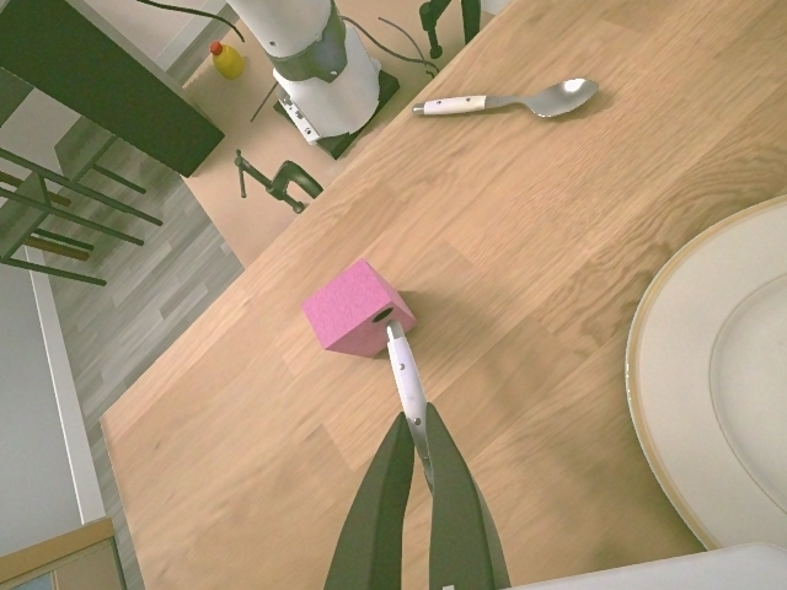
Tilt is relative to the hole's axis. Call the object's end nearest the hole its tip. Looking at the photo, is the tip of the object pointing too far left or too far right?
It's pointing too far right.
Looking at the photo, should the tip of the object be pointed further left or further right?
It should be pointed further left.
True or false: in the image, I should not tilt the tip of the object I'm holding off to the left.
False
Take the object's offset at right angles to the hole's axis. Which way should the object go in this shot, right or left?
It should go left.
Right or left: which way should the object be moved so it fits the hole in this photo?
left
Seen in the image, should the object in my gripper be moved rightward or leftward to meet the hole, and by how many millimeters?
Leftward, 2.6 mm
